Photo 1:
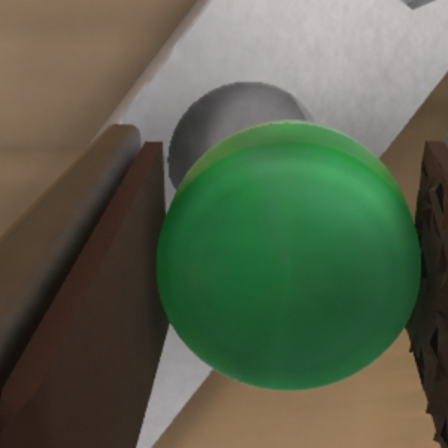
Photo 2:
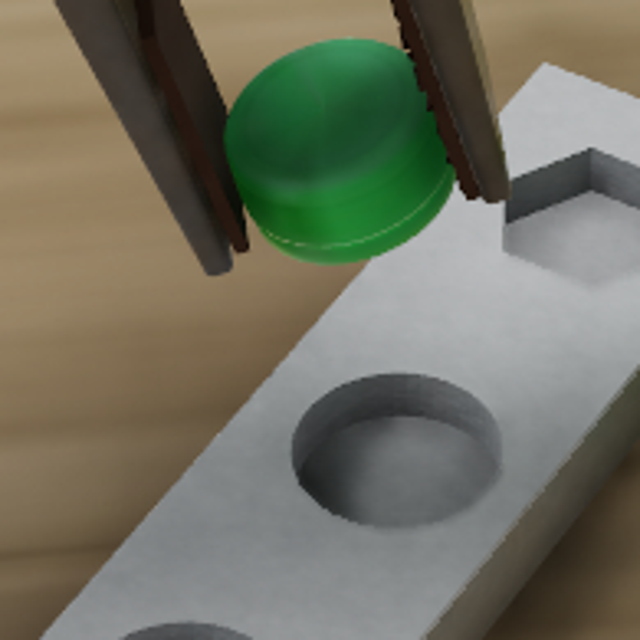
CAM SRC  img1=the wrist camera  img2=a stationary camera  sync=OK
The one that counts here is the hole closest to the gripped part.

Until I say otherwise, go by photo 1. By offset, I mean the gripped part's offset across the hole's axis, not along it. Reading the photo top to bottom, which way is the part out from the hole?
Toward the top
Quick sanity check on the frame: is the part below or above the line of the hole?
Above
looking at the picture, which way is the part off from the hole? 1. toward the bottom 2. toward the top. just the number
2
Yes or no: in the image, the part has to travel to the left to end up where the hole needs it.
No
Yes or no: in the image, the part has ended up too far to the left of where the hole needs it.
Yes
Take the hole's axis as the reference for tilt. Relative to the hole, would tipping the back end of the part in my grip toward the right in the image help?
Yes
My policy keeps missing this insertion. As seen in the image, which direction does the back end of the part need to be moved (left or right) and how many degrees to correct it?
Right, 14 degrees
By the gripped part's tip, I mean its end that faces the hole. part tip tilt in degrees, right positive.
14
